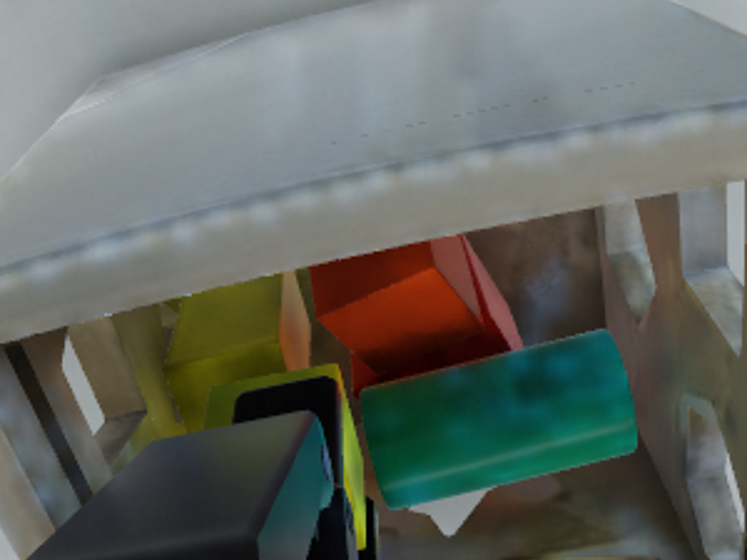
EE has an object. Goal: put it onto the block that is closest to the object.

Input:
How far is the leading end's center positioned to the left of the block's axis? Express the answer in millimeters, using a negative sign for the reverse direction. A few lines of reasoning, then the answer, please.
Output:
Leading end at (288, 424), block at (236, 405)
Gap along the axis ≈ 10.4 mm
Pushed straight on, it lands at (289, 399)
Its miss has a component of 52.8 px right
Scale that way ≈ 4.12 px/mm
Offset = 52.8 / 4.12 = 12.8 mm
Answer: -12.8

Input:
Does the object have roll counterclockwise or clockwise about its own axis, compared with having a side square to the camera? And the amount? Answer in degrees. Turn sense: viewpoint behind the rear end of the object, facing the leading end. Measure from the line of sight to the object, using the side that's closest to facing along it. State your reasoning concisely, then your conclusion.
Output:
Across its leading end, its midline runs from (227, 435) to (351, 413)
Square to the camera, that would run from (224, 420) to (352, 428)
So it's rolled about 17° counterclockwise
Answer: counterclockwise, 17 deg

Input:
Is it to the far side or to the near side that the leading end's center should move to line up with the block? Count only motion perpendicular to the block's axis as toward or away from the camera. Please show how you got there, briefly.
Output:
Leading end at (288, 424), block at (236, 405)
Gap along the axis ≈ 10.4 mm
Pushed straight on, it lands at (289, 399)
Its miss has a component of 10.9 px to the near side
Scale that way ≈ 3.43 px/mm
Offset = 10.9 / 3.43 = 3.2 mm
Answer: far side

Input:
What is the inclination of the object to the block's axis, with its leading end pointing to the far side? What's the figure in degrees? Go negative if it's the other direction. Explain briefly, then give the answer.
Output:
If it were straight, the object would be seen about 35° from end-on
It's seen about 38° from end-on
Its rear end leans 38 - 35 = 3° to the far side, so its leading end points to the near side
Answer: -3

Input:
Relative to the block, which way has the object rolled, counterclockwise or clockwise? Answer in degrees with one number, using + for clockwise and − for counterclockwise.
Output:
2
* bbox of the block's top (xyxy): [159, 342, 309, 463]
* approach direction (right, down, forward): [0.04, -0.59, 0.80]
